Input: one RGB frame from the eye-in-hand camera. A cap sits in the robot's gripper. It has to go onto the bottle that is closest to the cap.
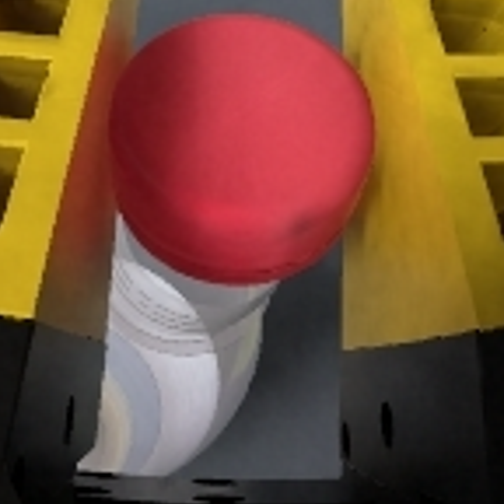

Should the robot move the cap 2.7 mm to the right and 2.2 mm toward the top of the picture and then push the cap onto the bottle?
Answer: Not yet. Tilt the cap's upper end 15 deg to the right, pivoting on its lower end. Then make that move, and slide it straight on.
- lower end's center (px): (234, 177)
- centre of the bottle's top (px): (203, 232)
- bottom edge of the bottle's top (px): (200, 317)
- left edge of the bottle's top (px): (112, 216)
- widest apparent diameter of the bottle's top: 183 px
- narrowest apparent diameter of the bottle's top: 156 px
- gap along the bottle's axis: 22.8 mm
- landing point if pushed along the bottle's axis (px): (185, 242)
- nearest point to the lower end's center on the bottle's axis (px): (254, 166)
